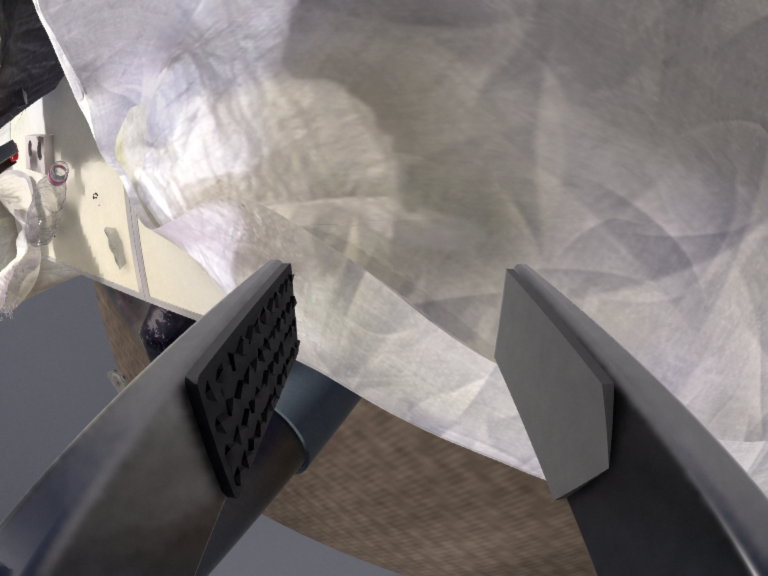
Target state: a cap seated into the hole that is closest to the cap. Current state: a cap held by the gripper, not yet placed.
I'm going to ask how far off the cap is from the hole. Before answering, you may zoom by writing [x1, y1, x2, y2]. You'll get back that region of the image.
[0, 90, 100, 190]
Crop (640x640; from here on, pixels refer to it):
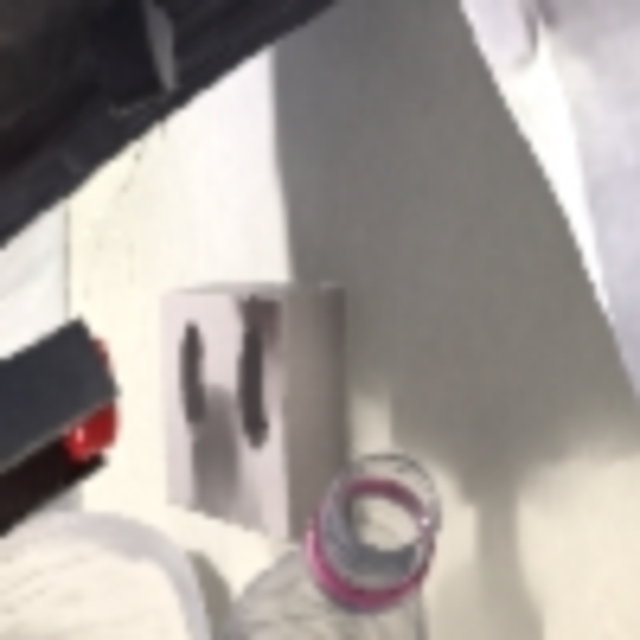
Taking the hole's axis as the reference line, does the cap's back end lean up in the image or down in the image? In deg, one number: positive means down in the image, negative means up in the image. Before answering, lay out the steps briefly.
Leading end at (106, 390)
10 mm back along its center line: (74, 401)
If it were straight, that would be at (73, 397)
The difference has a component of 3.7 px down in the image
At about 3.83 px/mm, that's 3.7 / 3.83 = 1.0 mm
Its back end leans asin(1.0 / 10) = 6° that way, so its leading end points up in the image
So: 6
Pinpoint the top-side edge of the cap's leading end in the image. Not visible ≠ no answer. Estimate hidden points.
(99, 334)
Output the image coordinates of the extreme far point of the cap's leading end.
(96, 392)
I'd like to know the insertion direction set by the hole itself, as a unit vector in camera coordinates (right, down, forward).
[0.38, -0.34, 0.86]
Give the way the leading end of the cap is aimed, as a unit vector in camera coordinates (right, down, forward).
[0.41, -0.42, 0.81]
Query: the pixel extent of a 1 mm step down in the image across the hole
3.7
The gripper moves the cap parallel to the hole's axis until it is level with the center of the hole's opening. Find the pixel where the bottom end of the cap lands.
(192, 373)
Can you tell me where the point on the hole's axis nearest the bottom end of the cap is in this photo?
(107, 397)
